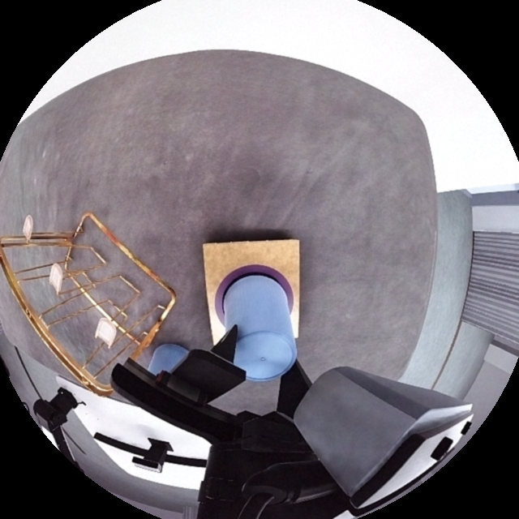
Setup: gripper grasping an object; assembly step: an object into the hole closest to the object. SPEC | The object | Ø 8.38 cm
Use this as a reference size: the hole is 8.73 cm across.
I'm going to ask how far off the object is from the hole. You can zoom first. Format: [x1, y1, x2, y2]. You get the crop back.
[160, 220, 320, 380]
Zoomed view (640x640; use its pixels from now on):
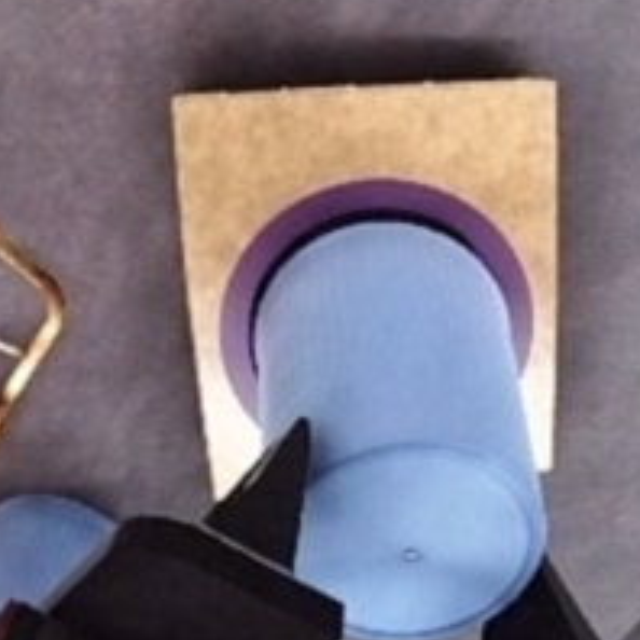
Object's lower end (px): (382, 343)
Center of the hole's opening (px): (379, 336)
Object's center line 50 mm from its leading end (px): (392, 420)
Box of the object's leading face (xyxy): [255, 221, 508, 449]
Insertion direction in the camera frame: [-0.13, -0.12, 0.98]
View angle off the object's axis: 25°
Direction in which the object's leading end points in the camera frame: [-0.07, -0.19, 0.98]

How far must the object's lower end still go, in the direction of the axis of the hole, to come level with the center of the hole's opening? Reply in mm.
Unclear at this size: probably 0 to 8 mm. A closer look would help.
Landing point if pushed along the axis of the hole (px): (381, 339)

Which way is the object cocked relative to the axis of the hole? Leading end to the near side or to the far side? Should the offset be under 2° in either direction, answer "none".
Near side

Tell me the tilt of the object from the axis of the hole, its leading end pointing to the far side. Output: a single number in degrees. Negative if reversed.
-3

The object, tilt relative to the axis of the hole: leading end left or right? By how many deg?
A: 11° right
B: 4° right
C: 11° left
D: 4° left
B

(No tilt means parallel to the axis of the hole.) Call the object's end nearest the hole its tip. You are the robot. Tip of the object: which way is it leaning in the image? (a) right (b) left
a
